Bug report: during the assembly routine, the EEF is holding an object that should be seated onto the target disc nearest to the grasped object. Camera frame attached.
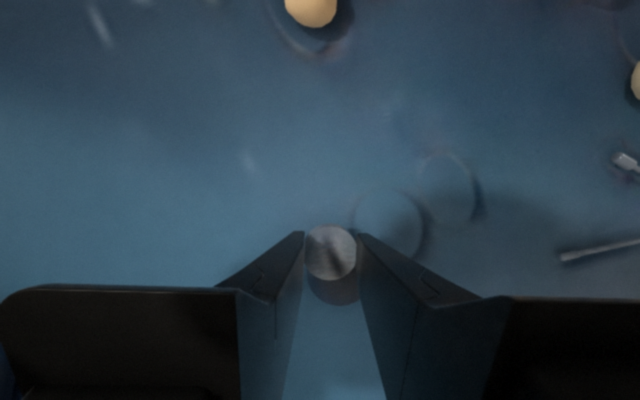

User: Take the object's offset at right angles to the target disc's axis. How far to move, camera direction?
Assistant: 17.2 mm away from the camera.
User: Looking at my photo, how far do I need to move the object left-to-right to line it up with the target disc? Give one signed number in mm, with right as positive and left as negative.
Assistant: +1.9 mm
